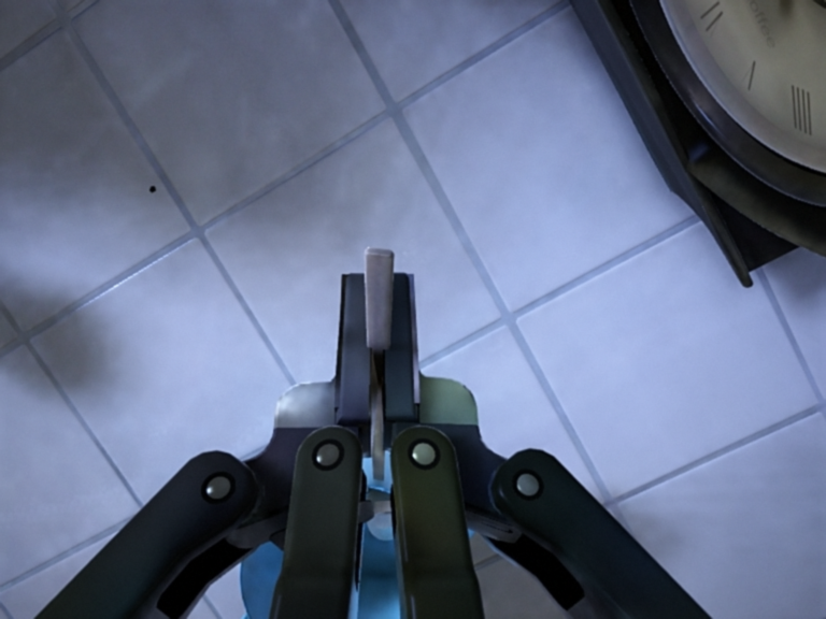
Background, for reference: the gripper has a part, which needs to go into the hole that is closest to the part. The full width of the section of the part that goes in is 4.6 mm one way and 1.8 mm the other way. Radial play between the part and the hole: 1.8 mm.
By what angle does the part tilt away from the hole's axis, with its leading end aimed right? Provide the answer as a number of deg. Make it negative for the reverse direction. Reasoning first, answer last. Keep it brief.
Leading end at [378, 479]
50 mm back along its center line: [378, 450]
If it were straight, that would be at [368, 437]
The difference has a component of 10.6 px right
At about 2.88 px/mm, that's 10.6 / 2.88 = 3.7 mm
Its rear end leans asin(3.7 / 50) = 4° that way, so its leading end points left
Answer: -4
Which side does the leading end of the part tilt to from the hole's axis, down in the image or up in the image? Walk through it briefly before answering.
Leading end at [378, 479]
50 mm back along its center line: [378, 450]
If it were straight, that would be at [368, 437]
The difference has a component of 11.9 px down in the image
At about 2.79 px/mm, that's 11.9 / 2.79 = 4.3 mm
Its rear end leans asin(4.3 / 50) = 5° that way, so its leading end points up in the image
Answer: Up
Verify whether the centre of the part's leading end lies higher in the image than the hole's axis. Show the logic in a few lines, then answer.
Leading end at [378, 479], hole at [383, 507]
Gap along the axis ≈ 21.9 mm
Pushed straight in, it lands at [381, 492]
Its miss has a component of 14.1 px up in the image
Scale that way ≈ 2.26 px/mm
Offset = 14.1 / 2.26 = 6.2 mm
Answer: Yes
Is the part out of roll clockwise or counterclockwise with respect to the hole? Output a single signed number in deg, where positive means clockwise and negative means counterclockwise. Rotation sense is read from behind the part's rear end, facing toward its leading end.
9
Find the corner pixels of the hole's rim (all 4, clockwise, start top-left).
[374, 501], [392, 500], [392, 512], [374, 513]
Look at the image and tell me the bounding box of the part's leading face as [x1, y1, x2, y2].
[373, 477, 383, 481]
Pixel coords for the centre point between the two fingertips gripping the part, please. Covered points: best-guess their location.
[380, 295]
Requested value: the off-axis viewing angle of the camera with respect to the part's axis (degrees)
11°
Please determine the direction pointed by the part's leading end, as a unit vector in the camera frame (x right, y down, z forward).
[-0.05, 0.46, 0.89]
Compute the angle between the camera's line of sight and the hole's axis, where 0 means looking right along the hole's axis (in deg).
14°
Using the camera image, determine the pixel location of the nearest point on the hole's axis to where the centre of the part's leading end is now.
[380, 494]
